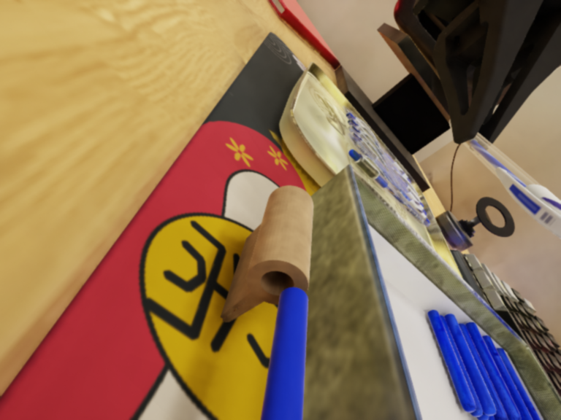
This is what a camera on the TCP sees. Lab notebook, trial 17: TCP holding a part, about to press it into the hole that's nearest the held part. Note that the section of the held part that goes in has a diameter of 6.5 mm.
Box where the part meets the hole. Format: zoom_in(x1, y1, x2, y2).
zoom_in(200, 200, 390, 390)
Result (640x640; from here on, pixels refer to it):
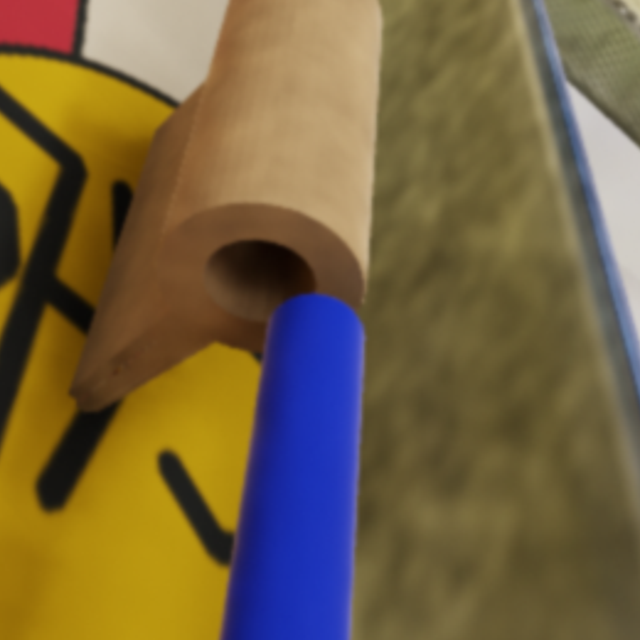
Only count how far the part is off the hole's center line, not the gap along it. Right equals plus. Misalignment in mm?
4.3 mm
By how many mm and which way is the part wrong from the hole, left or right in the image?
4.3 mm right
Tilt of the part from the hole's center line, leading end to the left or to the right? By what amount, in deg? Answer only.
0 degrees
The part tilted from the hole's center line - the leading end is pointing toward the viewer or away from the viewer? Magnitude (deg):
4 degrees away
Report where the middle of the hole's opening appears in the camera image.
x=259, y=281
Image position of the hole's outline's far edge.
x=254, y=321
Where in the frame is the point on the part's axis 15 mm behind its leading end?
x=296, y=518
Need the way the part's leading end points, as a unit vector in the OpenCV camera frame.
[0.11, -0.48, 0.87]
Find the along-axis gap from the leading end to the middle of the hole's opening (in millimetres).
3.6
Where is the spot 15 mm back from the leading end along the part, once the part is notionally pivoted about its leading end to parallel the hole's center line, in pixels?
x=294, y=530
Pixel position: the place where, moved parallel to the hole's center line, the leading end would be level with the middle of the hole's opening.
x=320, y=289
